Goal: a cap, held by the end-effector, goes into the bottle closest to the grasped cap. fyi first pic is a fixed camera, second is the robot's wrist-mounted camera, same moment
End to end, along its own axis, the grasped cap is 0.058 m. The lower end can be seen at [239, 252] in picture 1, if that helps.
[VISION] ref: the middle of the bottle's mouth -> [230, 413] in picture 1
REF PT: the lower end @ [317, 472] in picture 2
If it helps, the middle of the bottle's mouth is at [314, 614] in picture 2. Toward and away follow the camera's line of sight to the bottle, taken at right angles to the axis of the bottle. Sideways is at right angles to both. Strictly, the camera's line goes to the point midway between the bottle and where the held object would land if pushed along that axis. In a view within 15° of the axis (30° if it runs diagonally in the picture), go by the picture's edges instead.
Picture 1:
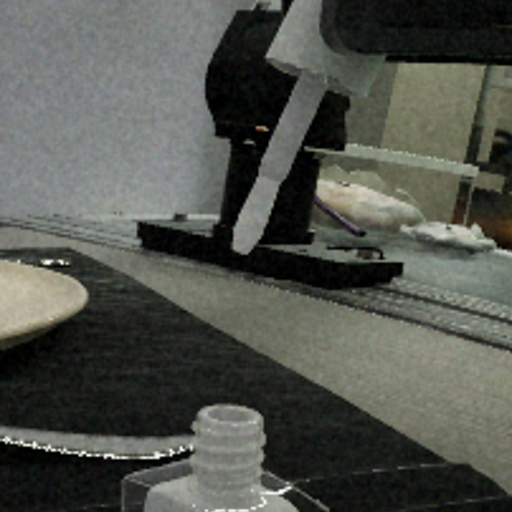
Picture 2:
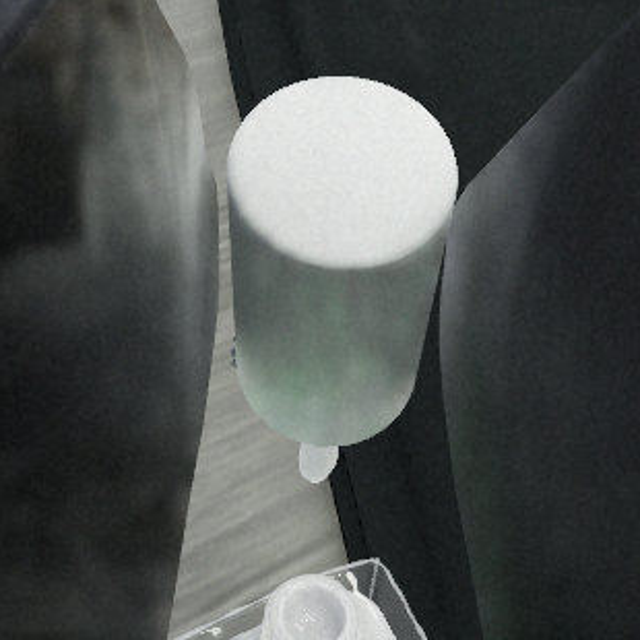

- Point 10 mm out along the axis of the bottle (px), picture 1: [236, 350]
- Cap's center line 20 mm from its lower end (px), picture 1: [294, 123]
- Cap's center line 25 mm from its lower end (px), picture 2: [325, 369]
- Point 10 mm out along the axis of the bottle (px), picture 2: [320, 568]
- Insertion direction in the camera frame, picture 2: [-0.05, 0.80, 0.60]
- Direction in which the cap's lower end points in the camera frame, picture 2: [0.00, 0.64, 0.77]
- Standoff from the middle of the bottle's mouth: 25 mm
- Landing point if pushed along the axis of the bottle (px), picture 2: [301, 597]
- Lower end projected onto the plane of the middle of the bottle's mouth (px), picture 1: [220, 417]

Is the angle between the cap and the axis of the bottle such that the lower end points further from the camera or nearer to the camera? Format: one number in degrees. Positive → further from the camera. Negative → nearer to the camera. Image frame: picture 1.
-1

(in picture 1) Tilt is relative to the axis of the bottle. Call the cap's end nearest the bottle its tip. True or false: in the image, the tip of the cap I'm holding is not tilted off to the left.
False

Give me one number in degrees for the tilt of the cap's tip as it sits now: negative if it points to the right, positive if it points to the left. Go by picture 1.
+14°

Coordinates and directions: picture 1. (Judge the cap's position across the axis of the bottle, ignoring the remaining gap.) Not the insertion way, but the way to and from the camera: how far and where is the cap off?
2 mm too close to the camera

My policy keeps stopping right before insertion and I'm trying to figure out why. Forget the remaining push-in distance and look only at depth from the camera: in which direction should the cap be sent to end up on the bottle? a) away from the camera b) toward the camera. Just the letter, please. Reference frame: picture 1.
a

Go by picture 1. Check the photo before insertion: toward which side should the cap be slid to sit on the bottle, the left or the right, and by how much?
The right, 1 mm

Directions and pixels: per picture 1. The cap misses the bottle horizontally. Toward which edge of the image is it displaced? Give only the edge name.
left

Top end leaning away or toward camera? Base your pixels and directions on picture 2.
toward
